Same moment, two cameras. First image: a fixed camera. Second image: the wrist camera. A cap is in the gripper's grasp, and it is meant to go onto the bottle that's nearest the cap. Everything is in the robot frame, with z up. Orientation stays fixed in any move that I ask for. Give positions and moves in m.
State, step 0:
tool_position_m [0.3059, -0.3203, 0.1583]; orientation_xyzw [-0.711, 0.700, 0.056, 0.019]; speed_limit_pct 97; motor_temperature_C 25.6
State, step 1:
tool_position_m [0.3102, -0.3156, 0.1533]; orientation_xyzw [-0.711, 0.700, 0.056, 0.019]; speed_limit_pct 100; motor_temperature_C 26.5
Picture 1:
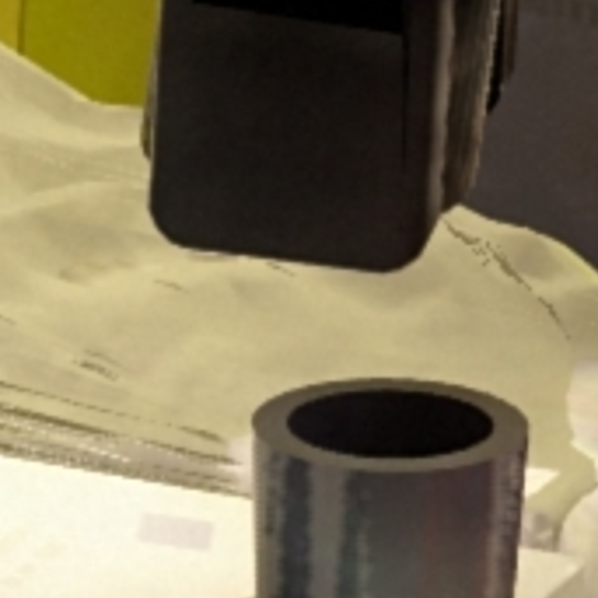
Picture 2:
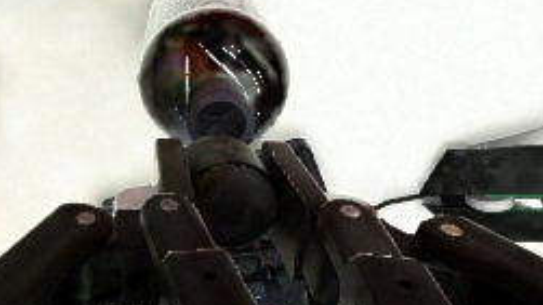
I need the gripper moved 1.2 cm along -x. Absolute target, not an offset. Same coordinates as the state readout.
[0.2982, -0.3156, 0.1533]

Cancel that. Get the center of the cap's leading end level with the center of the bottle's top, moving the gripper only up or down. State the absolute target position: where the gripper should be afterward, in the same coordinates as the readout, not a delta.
[0.3102, -0.3156, 0.1327]
